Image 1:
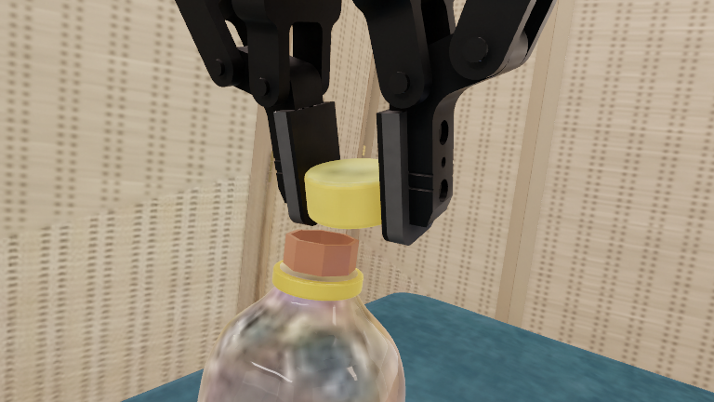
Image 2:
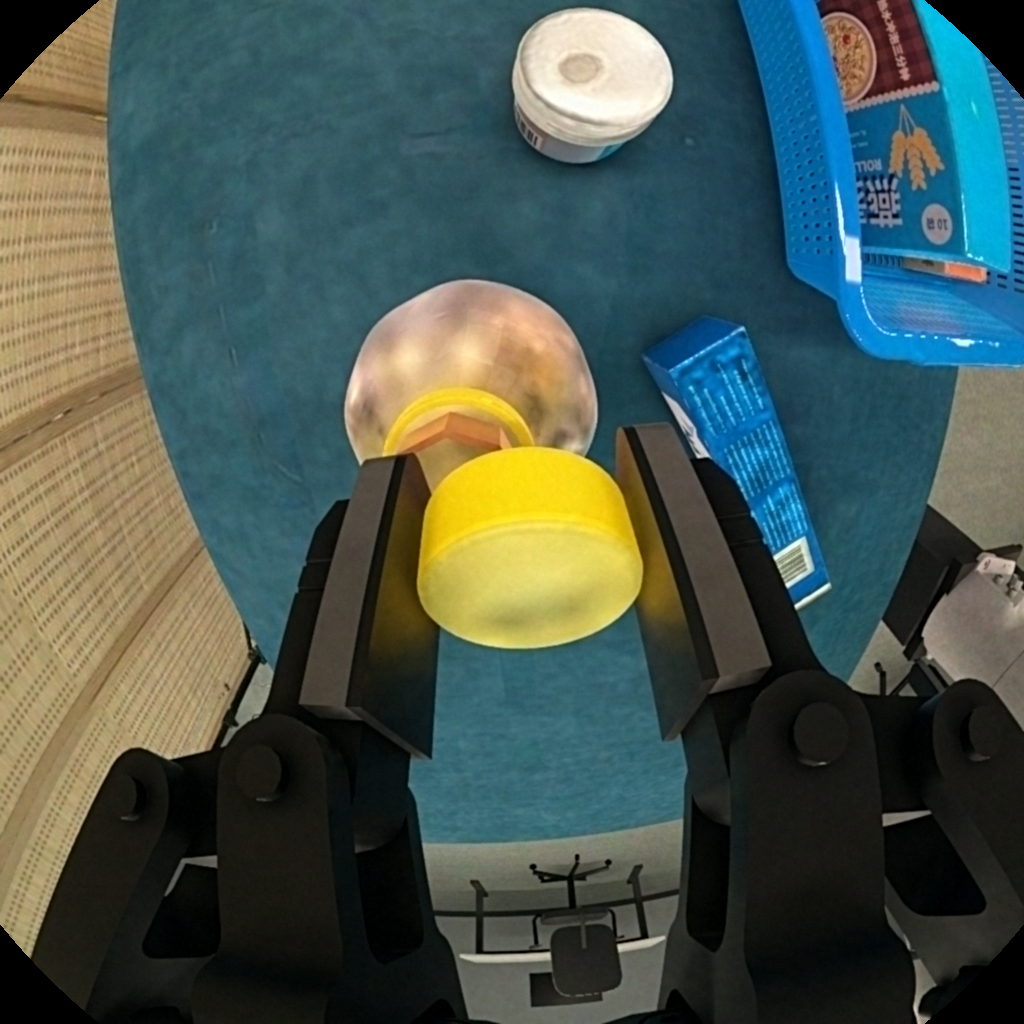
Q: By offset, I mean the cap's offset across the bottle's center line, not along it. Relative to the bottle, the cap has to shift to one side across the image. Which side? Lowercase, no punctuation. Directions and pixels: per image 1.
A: left

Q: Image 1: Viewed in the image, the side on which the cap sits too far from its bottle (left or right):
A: Right

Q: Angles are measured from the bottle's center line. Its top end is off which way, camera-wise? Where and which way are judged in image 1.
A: Toward the camera.

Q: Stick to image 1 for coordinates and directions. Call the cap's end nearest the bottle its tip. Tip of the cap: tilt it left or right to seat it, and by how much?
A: Left by 10°

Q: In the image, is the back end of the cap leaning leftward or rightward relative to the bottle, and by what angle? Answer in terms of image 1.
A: Leftward, 10°

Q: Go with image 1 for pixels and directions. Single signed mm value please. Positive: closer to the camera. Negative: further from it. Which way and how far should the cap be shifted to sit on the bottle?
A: -6.8

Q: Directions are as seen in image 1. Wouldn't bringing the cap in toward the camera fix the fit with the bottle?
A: No

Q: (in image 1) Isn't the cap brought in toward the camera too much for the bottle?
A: Yes
